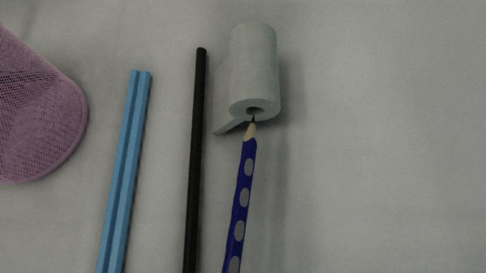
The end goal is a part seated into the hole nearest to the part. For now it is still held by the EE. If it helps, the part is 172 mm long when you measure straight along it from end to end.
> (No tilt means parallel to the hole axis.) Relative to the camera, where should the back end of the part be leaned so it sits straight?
Away from the camera
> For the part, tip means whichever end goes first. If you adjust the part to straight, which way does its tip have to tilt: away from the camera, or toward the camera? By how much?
Toward the camera, 3.7 degrees
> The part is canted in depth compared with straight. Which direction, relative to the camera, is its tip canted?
Away from the camera
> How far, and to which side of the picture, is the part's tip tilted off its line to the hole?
8.6° to the right
